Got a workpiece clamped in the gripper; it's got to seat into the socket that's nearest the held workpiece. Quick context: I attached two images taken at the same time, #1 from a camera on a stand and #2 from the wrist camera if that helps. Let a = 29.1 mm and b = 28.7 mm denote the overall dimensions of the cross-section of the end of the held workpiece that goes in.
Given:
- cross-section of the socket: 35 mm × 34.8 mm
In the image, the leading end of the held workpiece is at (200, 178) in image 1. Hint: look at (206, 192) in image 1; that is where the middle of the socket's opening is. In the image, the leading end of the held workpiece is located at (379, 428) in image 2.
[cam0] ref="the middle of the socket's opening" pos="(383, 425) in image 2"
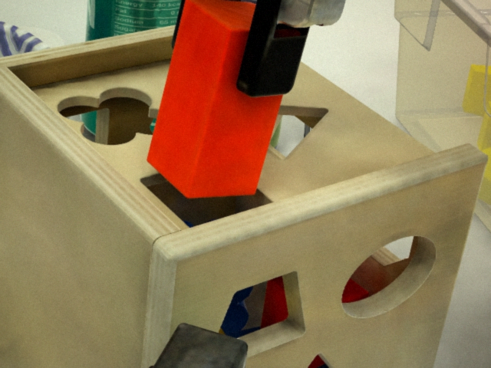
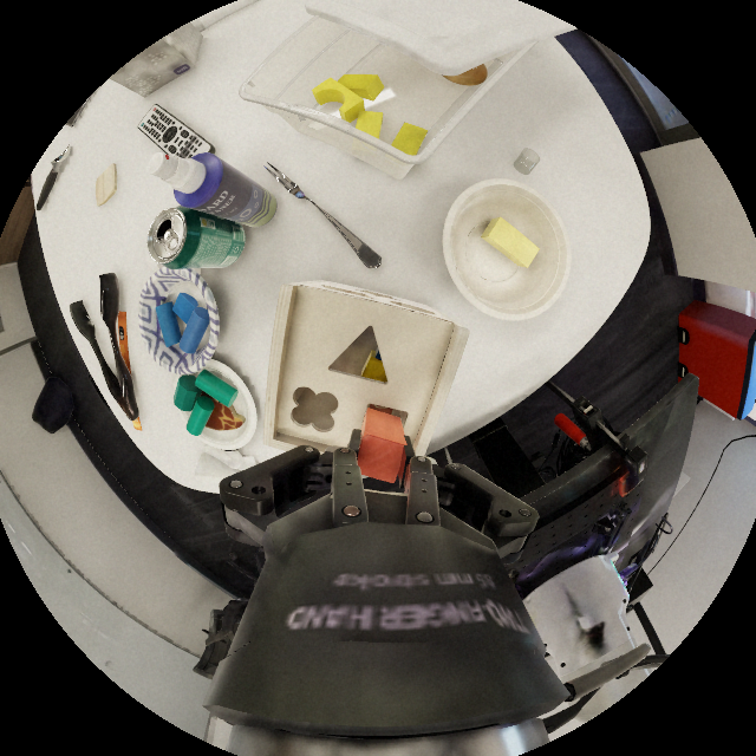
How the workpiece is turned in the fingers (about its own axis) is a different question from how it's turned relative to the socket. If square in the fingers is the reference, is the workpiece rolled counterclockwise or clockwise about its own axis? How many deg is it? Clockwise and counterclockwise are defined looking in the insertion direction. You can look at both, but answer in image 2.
10 degrees clockwise
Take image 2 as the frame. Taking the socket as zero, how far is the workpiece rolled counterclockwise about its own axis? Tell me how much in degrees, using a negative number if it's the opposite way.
-3
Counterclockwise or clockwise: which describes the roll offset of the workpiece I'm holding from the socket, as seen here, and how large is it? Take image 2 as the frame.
Clockwise, 3°.
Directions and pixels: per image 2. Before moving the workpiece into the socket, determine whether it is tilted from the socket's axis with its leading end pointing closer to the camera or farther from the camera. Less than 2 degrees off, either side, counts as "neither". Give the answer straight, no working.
Farther
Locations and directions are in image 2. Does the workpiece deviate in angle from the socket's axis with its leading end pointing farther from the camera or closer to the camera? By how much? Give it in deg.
11 degrees farther
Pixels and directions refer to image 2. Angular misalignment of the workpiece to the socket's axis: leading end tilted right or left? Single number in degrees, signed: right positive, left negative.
-1
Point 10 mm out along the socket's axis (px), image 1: (209, 167)
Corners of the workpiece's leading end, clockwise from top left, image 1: (144, 161), (212, 159), (256, 196), (186, 199)
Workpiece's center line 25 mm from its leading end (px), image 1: (217, 112)
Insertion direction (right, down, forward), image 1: [-0.11, 0.84, 0.53]
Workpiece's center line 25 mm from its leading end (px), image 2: (379, 439)
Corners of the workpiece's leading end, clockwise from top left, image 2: (367, 407), (400, 417), (390, 447), (357, 438)
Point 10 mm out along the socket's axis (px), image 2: (383, 431)
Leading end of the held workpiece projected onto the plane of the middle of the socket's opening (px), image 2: (379, 425)
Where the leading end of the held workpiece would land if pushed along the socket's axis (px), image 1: (199, 188)
